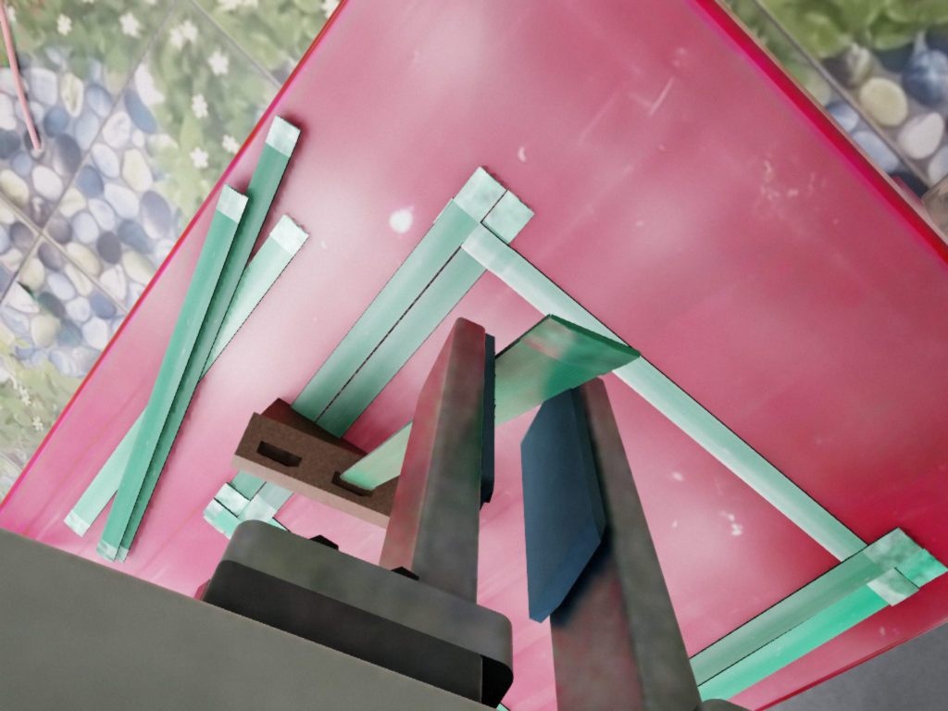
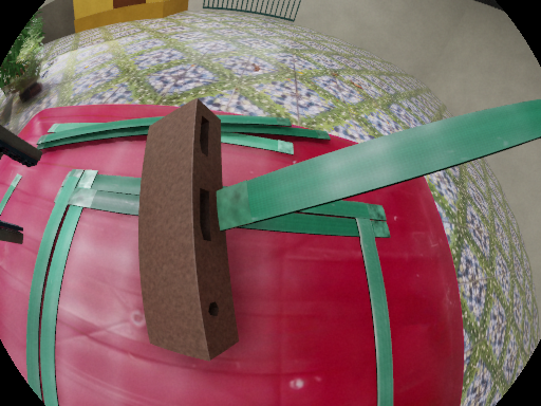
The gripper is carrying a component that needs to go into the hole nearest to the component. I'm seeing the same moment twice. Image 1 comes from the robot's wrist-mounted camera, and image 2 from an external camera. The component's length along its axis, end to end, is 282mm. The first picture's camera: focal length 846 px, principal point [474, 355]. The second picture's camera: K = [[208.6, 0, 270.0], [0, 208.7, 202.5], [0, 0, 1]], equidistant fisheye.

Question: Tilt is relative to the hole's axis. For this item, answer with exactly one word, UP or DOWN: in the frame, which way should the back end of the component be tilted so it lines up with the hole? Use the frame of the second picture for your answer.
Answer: DOWN

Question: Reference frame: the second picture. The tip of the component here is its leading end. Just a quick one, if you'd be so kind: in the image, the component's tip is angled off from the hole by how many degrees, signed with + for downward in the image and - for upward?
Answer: +3°

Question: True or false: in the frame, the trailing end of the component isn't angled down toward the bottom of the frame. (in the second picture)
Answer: True

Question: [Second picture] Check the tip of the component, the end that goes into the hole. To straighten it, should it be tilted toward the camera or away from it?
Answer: Toward the camera

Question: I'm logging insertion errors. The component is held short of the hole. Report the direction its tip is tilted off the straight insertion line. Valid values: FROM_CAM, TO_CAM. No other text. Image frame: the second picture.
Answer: FROM_CAM

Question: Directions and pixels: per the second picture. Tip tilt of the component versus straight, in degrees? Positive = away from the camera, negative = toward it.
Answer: +4°
